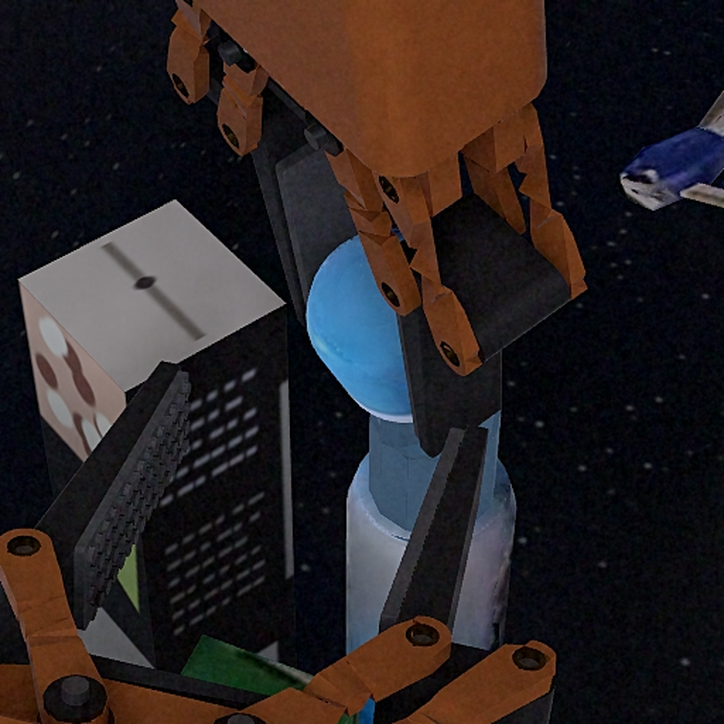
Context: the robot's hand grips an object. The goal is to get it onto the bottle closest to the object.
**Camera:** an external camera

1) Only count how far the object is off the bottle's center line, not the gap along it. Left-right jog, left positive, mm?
-5.5 mm
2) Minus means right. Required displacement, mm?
-5.5 mm
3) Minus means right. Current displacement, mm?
5.5 mm
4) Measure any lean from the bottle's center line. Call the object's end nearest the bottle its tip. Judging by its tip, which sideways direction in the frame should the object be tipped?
Left
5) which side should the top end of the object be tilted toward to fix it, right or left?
right
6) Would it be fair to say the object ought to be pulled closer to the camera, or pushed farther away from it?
pushed
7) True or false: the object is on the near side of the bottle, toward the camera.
True
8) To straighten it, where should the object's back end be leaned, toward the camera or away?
It should be leaned away from the camera.
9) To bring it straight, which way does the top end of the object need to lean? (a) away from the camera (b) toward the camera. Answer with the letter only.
a
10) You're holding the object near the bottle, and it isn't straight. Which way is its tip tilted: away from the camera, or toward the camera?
away
